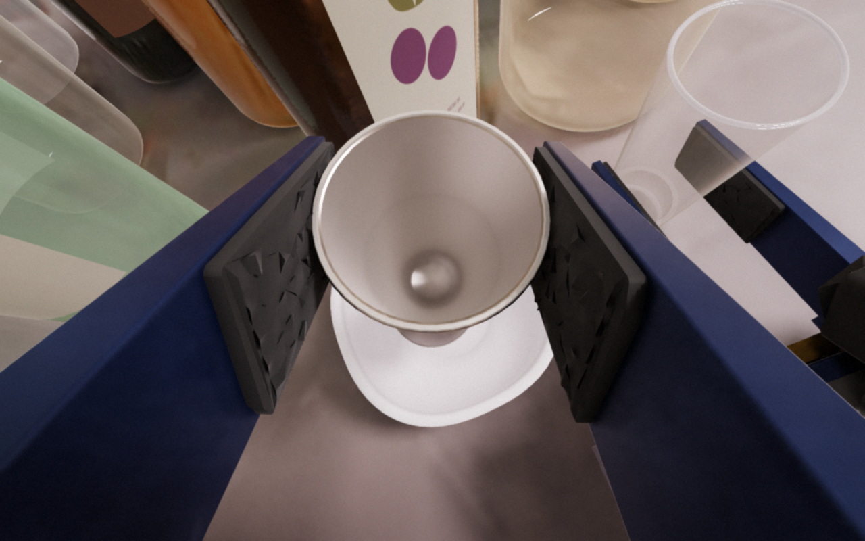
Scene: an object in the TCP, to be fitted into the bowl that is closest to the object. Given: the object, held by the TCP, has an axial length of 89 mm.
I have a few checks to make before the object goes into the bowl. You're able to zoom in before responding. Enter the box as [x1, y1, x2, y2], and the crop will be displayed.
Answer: [250, 81, 710, 541]
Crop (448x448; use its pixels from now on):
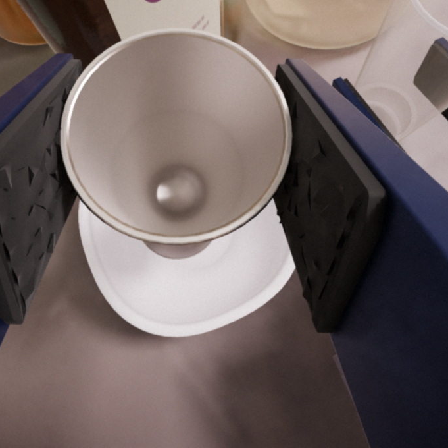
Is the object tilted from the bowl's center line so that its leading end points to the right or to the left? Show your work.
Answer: Leading end at (177, 216)
50 mm back along its center line: (179, 185)
If it were straight, that would be at (153, 182)
The difference has a component of 24.9 px to the right
At about 3.49 px/mm, that's 24.9 / 3.49 = 7.1 mm
Its rear end leans asin(7.1 / 50) = 8° that way, so its leading end points to the left
Answer: left
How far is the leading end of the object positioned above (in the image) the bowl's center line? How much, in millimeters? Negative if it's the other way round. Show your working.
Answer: Leading end at (177, 216), bowl at (184, 215)
Gap along the axis ≈ 20.6 mm
Pushed straight in, it lands at (183, 224)
Its miss has a component of 9.0 px toward the bottom of the picture
Scale that way ≈ 2.12 px/mm
Offset = 9.0 / 2.12 = 4.2 mm
Answer: -4.2
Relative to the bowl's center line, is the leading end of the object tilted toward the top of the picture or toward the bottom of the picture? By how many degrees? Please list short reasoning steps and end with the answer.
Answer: Leading end at (177, 216)
50 mm back along its center line: (179, 185)
If it were straight, that would be at (153, 182)
The difference has a component of 4.2 px toward the bottom of the picture
At about 3.39 px/mm, that's 4.2 / 3.39 = 1.2 mm
Its rear end leans asin(1.2 / 50) = 1° that way, so its leading end points toward the top of the picture
Answer: up, 1 deg
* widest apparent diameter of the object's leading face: 85 px
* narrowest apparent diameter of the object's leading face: 83 px
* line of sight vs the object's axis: 10 deg
